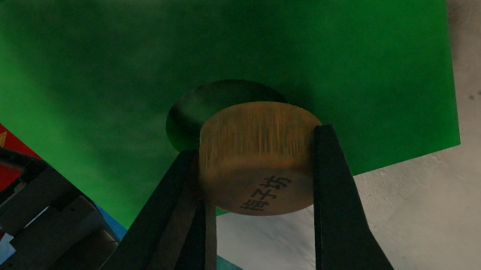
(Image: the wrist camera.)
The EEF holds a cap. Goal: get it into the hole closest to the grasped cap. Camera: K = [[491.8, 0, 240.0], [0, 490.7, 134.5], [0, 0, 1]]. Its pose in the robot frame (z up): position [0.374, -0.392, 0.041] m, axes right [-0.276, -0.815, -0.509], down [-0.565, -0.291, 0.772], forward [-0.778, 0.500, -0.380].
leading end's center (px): (261, 136)
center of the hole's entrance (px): (230, 127)
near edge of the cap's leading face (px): (258, 100)
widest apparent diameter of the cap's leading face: 124 px
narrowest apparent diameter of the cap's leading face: 65 px
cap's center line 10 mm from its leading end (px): (262, 173)
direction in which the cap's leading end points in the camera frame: [0.00, -0.85, 0.52]
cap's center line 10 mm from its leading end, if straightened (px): (266, 168)
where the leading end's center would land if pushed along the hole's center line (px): (259, 121)
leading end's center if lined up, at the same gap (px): (231, 143)

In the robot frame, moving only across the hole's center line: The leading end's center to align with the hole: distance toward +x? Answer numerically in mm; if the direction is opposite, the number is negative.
0.5

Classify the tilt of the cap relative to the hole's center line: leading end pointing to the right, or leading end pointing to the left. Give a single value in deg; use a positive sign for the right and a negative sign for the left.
5.6

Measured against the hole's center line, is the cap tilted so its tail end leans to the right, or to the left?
left

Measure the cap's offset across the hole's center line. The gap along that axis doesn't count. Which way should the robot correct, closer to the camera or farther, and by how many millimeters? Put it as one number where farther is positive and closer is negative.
+1.1 mm

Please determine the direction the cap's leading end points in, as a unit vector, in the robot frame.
[0.07, 0.51, -0.86]

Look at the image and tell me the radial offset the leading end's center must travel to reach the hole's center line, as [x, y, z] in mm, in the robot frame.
[0.5, 6.0, 4.6]

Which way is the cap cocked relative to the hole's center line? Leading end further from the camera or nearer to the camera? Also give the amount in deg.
9.7 deg nearer

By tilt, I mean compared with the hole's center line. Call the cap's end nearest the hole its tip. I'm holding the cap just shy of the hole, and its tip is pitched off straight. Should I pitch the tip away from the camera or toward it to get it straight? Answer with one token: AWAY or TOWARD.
AWAY
